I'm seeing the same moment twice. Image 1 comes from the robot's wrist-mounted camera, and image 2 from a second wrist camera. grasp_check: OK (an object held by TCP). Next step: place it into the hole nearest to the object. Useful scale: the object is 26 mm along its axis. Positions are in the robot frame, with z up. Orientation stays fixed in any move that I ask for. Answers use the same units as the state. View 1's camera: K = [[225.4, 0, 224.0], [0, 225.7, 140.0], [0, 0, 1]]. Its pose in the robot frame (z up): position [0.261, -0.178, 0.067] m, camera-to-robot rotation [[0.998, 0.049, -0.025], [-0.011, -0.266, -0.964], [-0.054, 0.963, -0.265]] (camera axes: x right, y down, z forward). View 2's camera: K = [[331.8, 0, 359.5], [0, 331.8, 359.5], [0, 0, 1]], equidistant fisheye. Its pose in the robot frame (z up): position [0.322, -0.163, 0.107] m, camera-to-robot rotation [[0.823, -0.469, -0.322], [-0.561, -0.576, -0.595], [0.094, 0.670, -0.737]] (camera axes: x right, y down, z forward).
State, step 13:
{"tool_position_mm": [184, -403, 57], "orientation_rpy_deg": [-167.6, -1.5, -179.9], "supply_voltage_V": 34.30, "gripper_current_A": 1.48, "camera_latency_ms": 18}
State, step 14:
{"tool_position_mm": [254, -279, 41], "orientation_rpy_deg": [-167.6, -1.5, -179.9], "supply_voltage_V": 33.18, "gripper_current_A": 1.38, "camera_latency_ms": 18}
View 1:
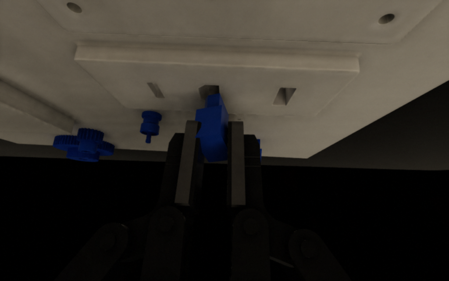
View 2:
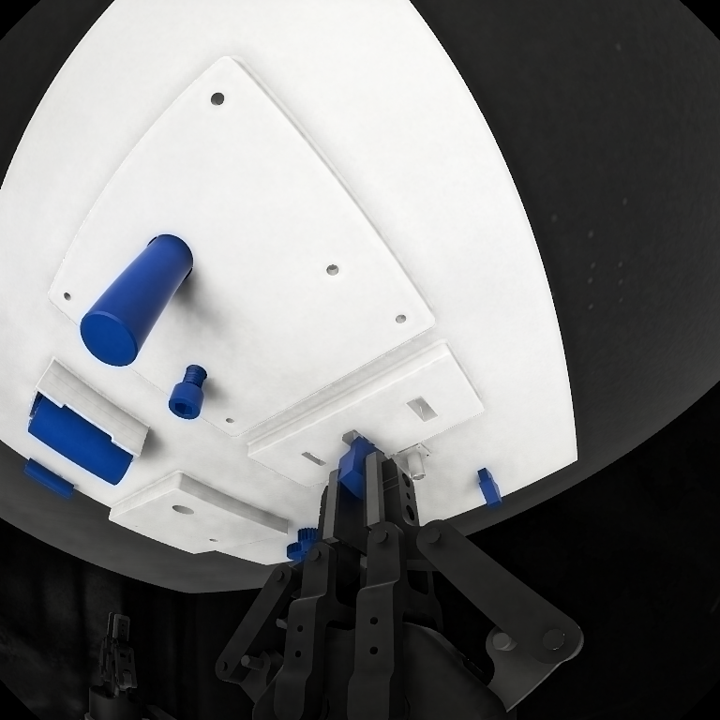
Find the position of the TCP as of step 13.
[184, -403, 57]

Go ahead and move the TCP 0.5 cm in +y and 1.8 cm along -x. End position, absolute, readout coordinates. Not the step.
[236, -274, 41]

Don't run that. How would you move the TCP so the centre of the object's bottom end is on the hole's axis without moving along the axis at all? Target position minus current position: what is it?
[-4, 2, 0]
